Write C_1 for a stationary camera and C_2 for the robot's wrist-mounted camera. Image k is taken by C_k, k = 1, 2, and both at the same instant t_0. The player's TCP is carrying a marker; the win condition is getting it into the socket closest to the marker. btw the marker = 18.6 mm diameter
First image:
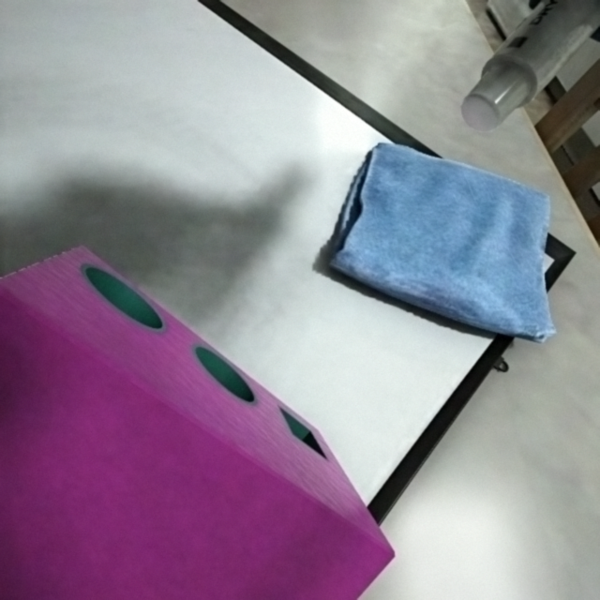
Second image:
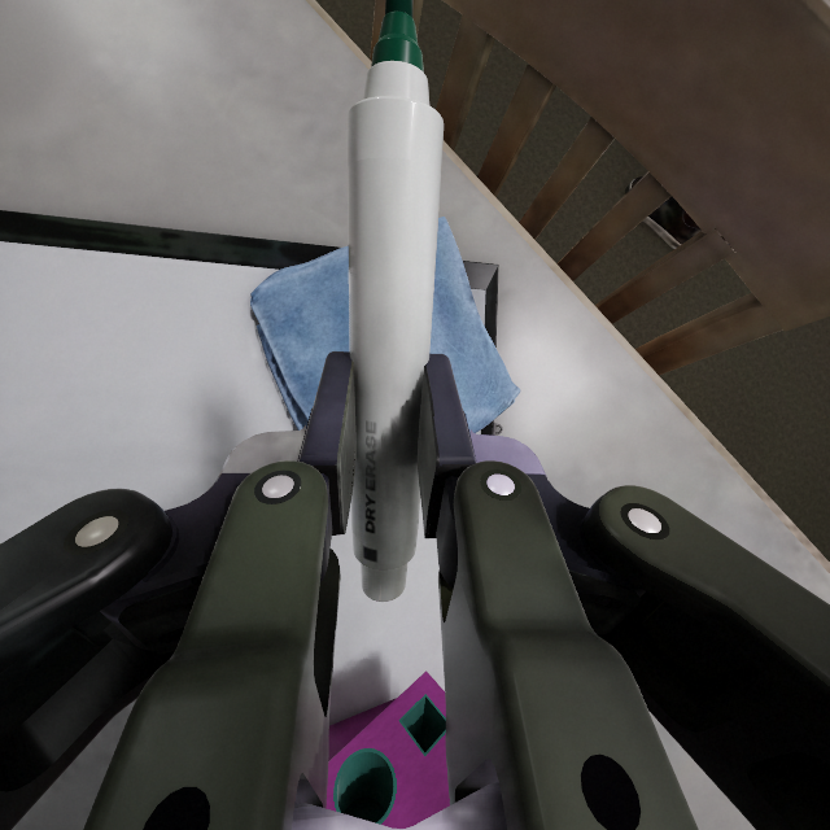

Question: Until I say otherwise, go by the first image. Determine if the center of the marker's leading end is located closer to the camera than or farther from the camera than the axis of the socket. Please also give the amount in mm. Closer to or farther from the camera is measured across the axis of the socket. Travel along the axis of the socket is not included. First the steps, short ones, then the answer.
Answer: The first image: leading end at (478, 115), socket at (225, 373)
The second image: leading end at (383, 585), socket at (365, 786)
Let g be the gap along the axis, d the offset away from the first image's camera, and s the offset to the right in the first image
s ≈ 2.4 mm
In the first image it looks 104.4 mm out along the axis: 0.97 g + 0.23 d = 104.4
In the second image it looks 41.3 mm out along the axis: 0.39 g + 0.89 d + 0.25 s = 41.3
Solving: g = 108.0 mm, d = -1.6 mm
Answer: closer, 1.6 mm
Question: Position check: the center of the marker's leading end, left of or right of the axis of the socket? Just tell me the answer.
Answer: right
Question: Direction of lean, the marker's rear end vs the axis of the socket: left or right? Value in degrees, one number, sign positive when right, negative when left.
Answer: -1
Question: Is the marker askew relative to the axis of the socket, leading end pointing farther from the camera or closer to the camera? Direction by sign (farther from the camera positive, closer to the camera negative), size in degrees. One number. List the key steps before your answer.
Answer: If it were straight, the marker would be seen about 127° from end-on
It's seen about 129° from end-on
Its rear end leans 129 - 127 = 2° farther from the camera, so its leading end points closer to the camera
Answer: -2
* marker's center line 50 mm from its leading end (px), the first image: (580, 1)
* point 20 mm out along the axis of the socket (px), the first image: (272, 323)
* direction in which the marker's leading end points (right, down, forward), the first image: [-0.67, 0.74, -0.07]
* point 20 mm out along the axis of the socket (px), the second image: (366, 757)
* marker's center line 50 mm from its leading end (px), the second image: (387, 430)
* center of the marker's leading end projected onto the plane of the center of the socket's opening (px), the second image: (372, 788)
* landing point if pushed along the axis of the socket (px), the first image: (230, 380)
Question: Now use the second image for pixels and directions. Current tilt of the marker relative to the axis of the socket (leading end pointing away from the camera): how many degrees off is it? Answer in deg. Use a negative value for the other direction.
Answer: -1
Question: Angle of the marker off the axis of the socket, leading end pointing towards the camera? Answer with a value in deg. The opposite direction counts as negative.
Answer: 1
